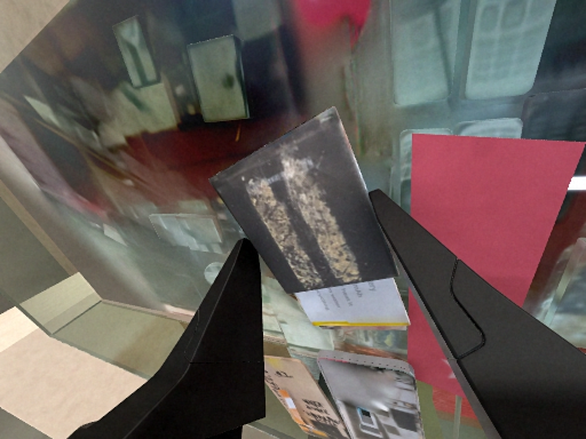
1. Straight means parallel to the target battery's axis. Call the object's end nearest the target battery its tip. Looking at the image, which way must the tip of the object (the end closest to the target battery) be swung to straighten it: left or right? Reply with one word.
right

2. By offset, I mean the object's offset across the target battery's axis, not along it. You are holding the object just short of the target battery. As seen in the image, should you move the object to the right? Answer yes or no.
Yes

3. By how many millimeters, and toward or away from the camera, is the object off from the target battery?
31 mm toward the camera.
